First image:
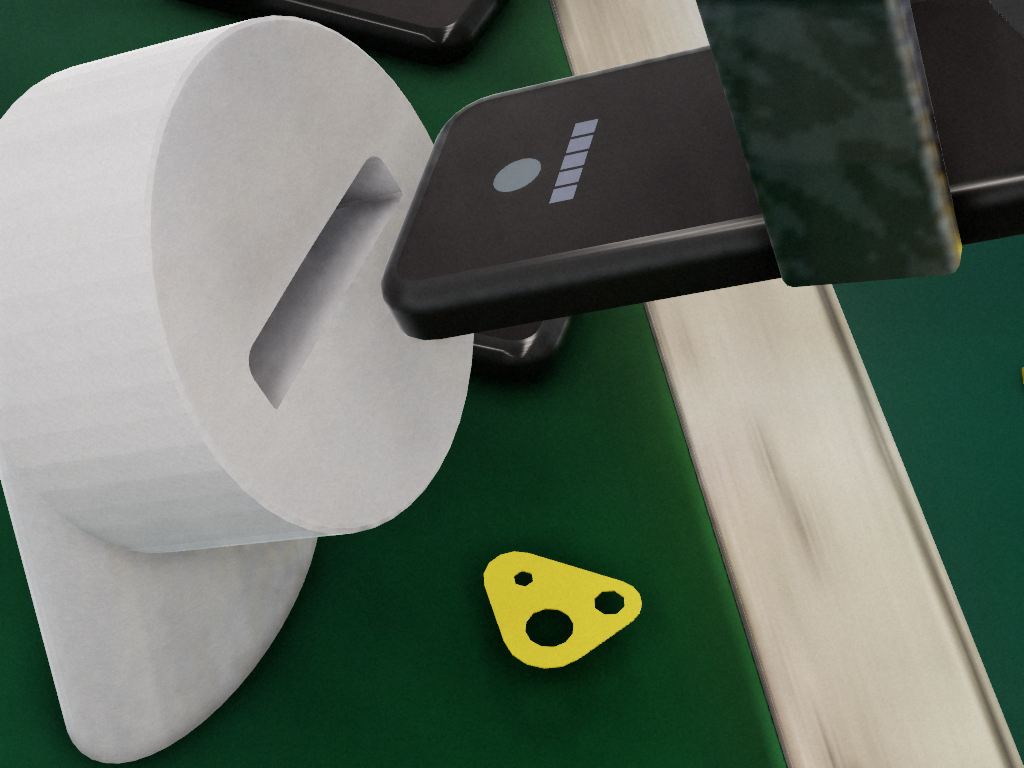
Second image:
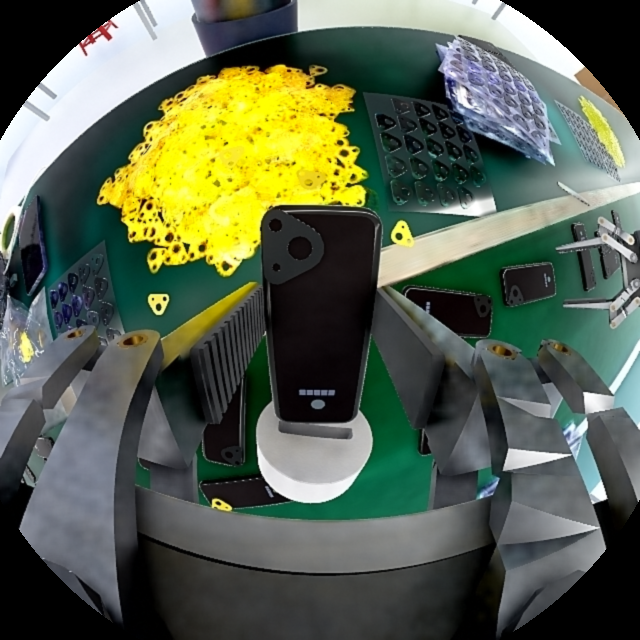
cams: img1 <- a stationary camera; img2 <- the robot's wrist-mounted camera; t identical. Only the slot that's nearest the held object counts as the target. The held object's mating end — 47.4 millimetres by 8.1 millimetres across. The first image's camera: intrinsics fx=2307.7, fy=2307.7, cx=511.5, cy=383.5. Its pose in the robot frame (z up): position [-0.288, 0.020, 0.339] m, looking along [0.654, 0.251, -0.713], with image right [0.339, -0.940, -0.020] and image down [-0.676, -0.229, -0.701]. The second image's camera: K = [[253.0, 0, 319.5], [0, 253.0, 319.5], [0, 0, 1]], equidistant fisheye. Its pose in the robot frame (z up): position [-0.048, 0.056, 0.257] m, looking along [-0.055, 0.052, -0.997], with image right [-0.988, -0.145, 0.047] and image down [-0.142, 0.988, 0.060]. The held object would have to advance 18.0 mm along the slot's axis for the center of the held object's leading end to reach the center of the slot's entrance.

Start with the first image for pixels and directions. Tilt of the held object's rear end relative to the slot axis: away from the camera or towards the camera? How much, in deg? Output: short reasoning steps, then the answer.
Leading end at (415, 220)
50 mm back along its center line: (743, 152)
If it were straight, that would be at (723, 160)
The difference has a component of 24.8 px away from the camera
At about 3.47 px/mm, that's 24.8 / 3.47 = 7.1 mm
Its rear end leans asin(7.1 / 50) = 8° that way, so its leading end points towards the camera
So: Away, 8 degrees
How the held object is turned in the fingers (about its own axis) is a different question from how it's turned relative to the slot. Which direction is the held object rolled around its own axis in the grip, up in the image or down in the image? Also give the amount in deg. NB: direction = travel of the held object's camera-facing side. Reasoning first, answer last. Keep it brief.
Across its leading end, its midline runs from (404, 200) to (426, 239)
Square in the fingers, that would run from (404, 200) to (426, 240)
So it's rolled about 1° down in the image
So: Down, 1 degree
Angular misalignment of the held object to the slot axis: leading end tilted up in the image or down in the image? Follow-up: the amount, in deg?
Down, 1 degree
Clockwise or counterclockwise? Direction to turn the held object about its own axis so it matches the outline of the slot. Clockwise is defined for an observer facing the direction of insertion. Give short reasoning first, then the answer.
Across its leading end, its midline runs from (404, 200) to (426, 239)
Matched to the slot, that would run from (404, 200) to (425, 240)
So it's rolled about 2° counterclockwise
So: Clockwise
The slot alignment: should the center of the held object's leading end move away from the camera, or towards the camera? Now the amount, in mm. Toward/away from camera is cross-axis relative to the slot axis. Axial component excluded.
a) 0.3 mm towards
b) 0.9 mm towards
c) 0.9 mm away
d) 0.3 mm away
c
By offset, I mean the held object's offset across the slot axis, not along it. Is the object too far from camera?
No
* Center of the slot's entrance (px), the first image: (326, 273)
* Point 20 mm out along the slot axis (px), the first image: (436, 253)
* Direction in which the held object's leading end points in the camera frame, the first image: [-0.89, 0.15, 0.43]
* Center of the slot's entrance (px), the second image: (315, 431)
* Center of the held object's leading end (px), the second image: (316, 420)
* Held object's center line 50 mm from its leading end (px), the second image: (318, 350)
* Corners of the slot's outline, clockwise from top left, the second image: (279, 420), (352, 428), (353, 440), (277, 432)
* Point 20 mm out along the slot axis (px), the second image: (320, 412)
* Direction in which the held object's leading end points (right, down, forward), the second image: [-0.03, 0.89, 0.45]
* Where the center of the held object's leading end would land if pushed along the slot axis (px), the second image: (312, 436)
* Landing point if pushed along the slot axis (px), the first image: (316, 239)
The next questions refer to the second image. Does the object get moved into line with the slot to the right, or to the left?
right
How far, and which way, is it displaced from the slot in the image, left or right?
1.4 mm left
